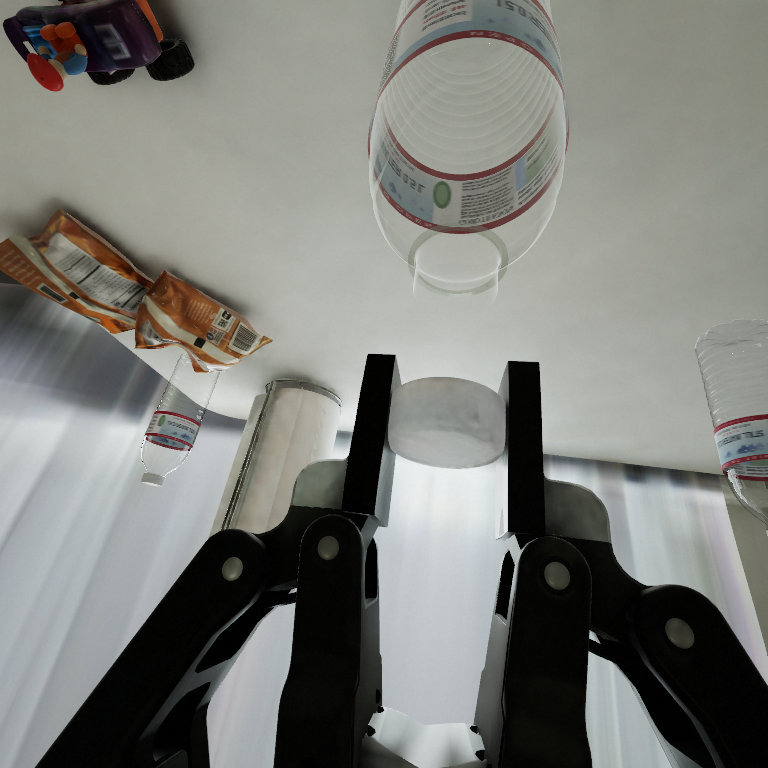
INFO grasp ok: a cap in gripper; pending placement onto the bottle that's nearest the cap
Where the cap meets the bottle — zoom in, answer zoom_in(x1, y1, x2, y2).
zoom_in(300, 130, 640, 470)
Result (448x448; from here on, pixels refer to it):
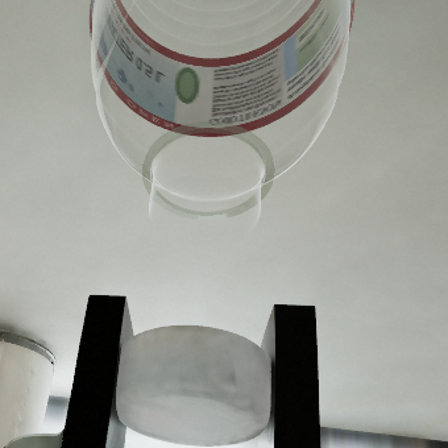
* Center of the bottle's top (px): (203, 214)
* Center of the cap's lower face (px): (193, 364)
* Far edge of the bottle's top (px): (200, 248)
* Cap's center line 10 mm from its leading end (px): (189, 414)
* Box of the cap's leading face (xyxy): [117, 323, 272, 396]
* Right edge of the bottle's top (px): (260, 217)
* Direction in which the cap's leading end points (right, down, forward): [0.15, -0.86, 0.50]
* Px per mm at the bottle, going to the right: 5.0
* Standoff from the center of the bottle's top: 31.0 mm

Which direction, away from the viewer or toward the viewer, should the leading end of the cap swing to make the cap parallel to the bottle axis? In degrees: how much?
Toward, 3 deg

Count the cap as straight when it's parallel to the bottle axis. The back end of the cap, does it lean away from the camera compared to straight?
No

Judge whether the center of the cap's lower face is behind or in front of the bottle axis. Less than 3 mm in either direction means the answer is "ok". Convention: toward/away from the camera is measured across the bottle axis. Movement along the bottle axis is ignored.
Behind

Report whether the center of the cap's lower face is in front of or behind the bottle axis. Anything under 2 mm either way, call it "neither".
Behind
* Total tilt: 3 deg
